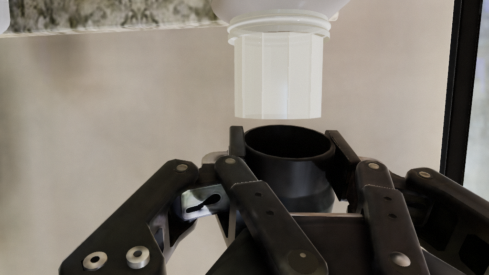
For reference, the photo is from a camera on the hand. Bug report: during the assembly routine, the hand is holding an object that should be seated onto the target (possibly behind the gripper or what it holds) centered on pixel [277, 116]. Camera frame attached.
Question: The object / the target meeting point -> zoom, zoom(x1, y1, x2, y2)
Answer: zoom(200, 80, 370, 250)
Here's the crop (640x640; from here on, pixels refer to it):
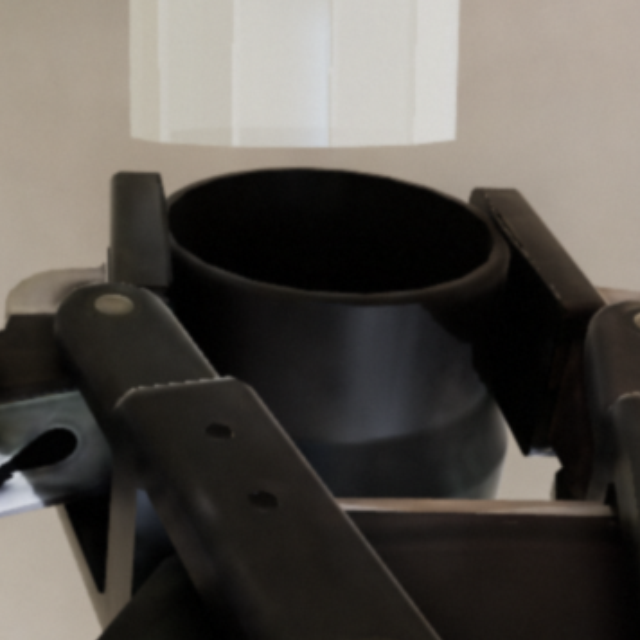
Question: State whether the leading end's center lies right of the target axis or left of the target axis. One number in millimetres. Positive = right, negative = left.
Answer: 5
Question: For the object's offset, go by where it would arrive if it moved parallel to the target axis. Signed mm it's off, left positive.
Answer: -5 mm
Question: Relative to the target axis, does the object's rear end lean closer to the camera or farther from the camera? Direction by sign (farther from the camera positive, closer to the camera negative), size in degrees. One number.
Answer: 14
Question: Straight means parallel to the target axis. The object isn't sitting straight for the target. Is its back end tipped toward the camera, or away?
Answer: Away
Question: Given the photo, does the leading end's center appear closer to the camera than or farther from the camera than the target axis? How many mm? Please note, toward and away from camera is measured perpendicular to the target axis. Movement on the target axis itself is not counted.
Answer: Can't tell exactly from this view: probably between 4 mm closer and 11 mm farther. A closer look or another angle would help.
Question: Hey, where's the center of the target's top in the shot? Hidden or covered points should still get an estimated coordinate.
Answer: (292, 136)
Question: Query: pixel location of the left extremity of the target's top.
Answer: (133, 134)
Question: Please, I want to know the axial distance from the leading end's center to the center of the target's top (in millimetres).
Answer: 12
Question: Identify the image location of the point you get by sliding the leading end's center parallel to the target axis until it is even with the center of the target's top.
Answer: (329, 135)
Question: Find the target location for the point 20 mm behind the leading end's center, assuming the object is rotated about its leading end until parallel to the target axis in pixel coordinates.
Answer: (324, 370)
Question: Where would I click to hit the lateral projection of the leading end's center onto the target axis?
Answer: (290, 225)
